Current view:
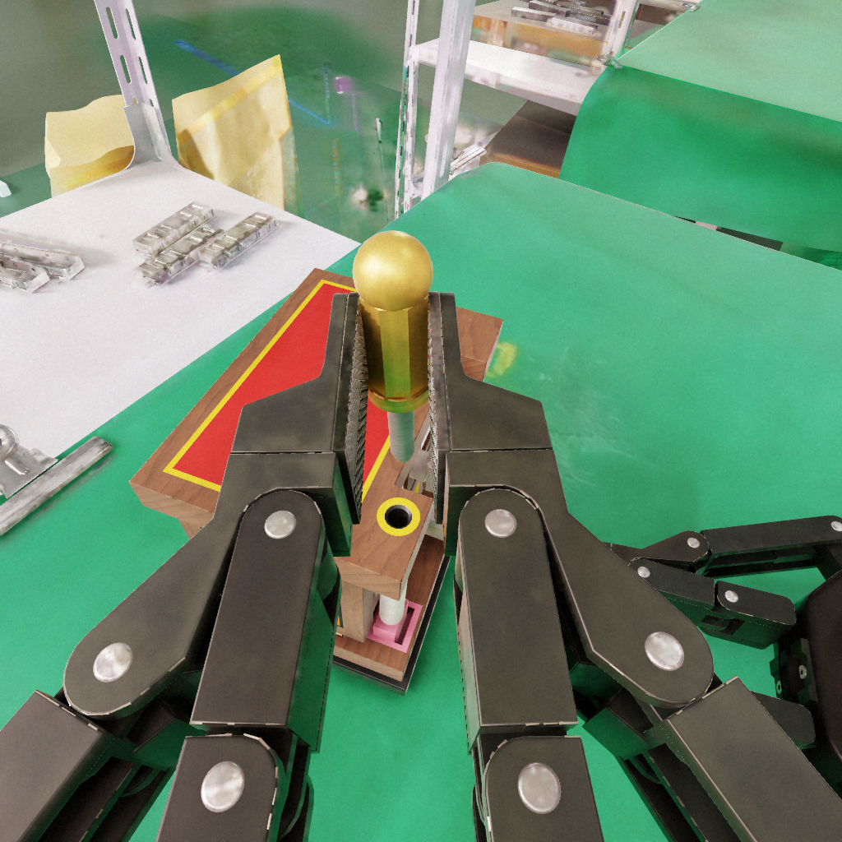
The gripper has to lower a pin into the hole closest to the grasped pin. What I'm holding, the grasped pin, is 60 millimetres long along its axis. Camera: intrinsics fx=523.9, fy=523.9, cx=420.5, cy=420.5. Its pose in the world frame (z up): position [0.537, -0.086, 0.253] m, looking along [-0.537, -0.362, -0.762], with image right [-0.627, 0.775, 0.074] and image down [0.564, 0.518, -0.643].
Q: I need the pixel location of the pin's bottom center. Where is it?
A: x=403, y=456
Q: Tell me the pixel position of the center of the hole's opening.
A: x=398, y=516
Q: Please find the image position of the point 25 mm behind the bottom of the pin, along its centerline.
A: x=399, y=386
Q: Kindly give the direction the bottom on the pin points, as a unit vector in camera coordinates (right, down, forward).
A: [0.01, 0.65, 0.76]
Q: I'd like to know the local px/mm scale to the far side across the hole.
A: 2.9
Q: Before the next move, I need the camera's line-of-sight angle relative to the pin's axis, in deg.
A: 37
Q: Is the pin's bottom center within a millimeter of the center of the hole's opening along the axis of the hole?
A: no
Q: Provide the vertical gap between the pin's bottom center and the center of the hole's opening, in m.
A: 0.033
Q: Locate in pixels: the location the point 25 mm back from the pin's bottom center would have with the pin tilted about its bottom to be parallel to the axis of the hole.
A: x=408, y=387
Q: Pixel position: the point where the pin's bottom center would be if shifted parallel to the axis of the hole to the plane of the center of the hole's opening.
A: x=397, y=521
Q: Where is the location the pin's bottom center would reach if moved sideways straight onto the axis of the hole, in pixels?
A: x=403, y=451
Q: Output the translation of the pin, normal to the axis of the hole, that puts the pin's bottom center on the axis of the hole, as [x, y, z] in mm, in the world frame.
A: [-1.4, -0.9, 0.0]
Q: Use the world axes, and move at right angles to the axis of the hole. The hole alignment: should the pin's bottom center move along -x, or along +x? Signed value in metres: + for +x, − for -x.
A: -0.001
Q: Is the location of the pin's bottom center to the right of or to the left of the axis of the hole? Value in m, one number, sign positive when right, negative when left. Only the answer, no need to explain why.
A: 0.000
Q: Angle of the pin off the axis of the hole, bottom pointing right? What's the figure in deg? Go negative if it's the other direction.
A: 5
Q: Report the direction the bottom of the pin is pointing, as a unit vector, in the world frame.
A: [-0.05, 0.07, -1.00]
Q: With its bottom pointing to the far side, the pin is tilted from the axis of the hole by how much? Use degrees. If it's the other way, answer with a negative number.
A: 0
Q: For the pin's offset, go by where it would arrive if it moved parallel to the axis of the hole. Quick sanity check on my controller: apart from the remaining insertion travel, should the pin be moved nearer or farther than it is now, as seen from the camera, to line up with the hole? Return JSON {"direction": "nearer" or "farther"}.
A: {"direction": "farther"}
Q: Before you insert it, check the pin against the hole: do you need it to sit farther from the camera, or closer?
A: Farther
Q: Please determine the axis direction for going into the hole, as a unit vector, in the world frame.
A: [0.00, 0.00, -1.00]
